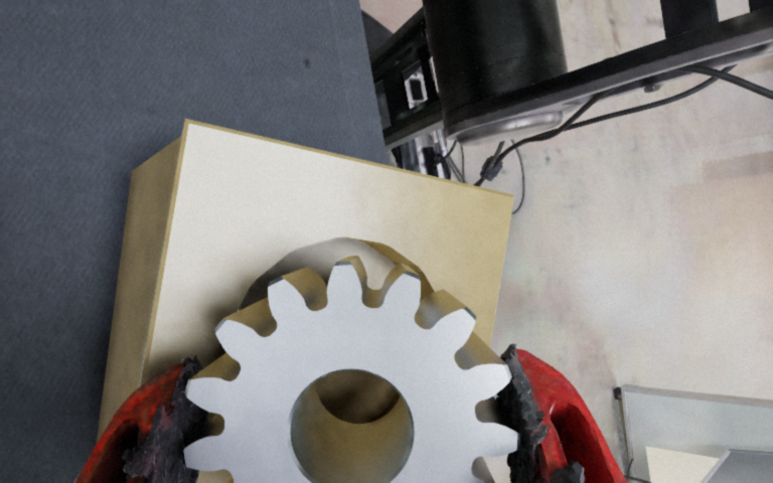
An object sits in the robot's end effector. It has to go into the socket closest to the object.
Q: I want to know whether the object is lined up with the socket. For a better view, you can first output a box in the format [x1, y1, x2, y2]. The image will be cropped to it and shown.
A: [130, 93, 520, 483]
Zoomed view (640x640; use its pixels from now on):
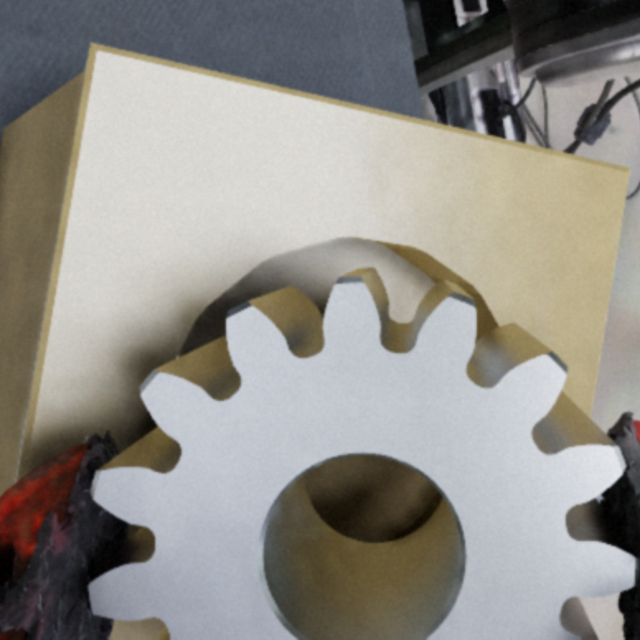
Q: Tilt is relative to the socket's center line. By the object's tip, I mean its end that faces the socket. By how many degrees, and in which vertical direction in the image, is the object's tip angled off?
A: 3° down
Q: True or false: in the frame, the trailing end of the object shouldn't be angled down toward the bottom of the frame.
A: False
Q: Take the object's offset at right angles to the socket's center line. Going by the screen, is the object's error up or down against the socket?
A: The error is down on the screen.
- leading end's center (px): (375, 469)
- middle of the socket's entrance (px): (352, 428)
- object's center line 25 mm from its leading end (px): (362, 555)
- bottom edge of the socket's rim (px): (353, 616)
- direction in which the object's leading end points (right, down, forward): [-0.01, 0.00, 1.00]
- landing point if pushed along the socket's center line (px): (349, 447)
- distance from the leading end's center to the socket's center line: 2.2 mm
